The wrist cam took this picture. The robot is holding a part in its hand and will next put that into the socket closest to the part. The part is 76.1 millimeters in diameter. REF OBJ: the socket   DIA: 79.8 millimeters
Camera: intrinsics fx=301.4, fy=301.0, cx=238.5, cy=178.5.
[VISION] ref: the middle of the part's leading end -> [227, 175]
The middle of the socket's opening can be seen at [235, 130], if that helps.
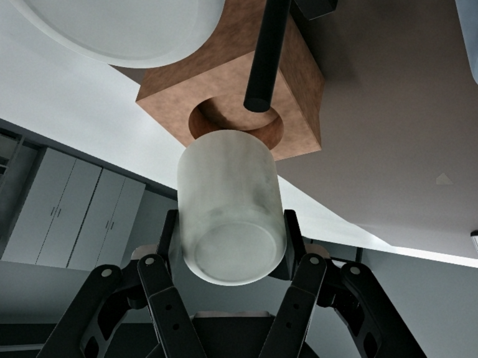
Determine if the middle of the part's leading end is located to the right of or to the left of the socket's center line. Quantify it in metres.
0.003 m left

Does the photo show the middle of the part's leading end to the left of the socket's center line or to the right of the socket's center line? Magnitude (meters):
0.003 m left

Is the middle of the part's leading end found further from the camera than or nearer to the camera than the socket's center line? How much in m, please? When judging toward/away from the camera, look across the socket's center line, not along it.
0.002 m further

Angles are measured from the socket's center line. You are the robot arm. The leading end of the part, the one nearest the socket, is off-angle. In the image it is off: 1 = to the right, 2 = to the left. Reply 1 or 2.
2

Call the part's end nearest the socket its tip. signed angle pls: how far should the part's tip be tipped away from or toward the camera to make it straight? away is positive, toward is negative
-29°

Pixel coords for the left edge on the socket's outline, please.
[188, 124]

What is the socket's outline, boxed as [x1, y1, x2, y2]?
[188, 94, 283, 157]

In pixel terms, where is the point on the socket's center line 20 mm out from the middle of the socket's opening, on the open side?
[234, 149]

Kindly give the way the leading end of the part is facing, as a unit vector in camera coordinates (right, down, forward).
[-0.09, -0.51, 0.85]

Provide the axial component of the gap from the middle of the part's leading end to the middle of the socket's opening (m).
0.044

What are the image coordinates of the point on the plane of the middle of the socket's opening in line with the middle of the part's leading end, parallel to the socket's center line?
[231, 131]

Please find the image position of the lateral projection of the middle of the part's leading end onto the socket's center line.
[231, 175]
